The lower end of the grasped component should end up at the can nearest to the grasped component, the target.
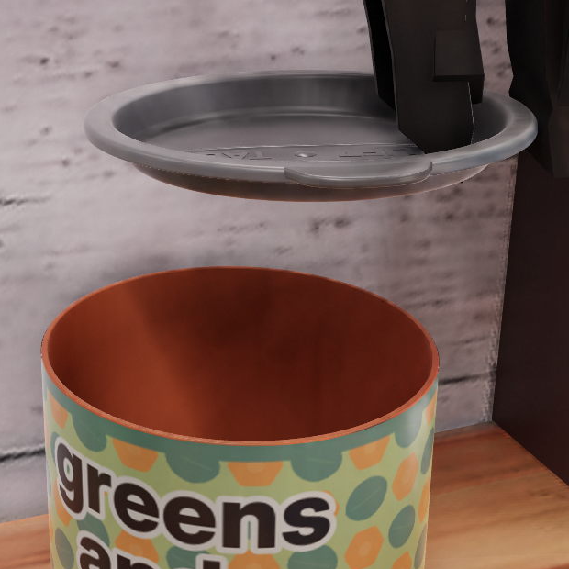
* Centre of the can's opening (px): [238, 343]
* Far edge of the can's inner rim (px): [243, 267]
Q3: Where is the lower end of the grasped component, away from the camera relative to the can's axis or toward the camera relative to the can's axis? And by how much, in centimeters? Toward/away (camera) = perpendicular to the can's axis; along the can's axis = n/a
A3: Toward, 0.3 cm
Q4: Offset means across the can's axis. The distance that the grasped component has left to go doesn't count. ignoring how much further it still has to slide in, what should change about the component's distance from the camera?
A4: make it farther
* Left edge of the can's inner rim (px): [48, 336]
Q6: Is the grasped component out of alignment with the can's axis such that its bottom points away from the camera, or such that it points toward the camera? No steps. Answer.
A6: Toward
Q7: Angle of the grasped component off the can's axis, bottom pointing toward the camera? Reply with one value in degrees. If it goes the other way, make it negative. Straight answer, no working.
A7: +5
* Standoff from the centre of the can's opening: 3.3 cm
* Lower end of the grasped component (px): [305, 157]
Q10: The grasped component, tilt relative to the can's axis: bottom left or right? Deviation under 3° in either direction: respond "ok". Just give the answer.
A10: ok
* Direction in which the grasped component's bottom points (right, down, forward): [0.03, 0.95, 0.30]
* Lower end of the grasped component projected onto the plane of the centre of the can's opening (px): [297, 355]
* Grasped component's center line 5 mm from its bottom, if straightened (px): [306, 125]
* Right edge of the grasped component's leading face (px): [491, 157]
